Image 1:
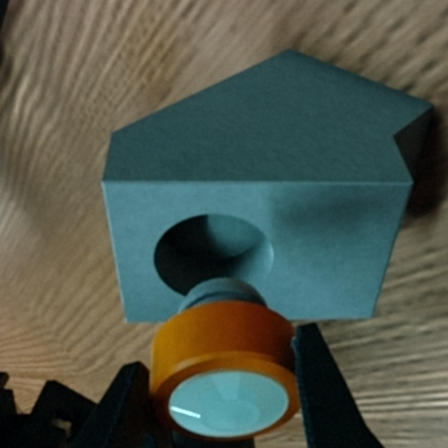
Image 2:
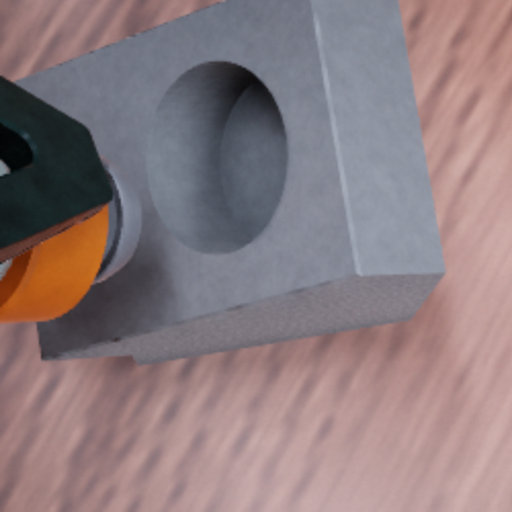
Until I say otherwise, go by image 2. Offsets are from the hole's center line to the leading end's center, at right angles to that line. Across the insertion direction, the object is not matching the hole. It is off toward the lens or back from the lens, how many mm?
Toward the lens, 1 mm.
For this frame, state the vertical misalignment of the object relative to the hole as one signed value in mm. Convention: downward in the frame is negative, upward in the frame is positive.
-10 mm
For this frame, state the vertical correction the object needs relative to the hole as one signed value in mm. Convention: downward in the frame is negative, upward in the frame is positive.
+10 mm
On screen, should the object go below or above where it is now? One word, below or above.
above
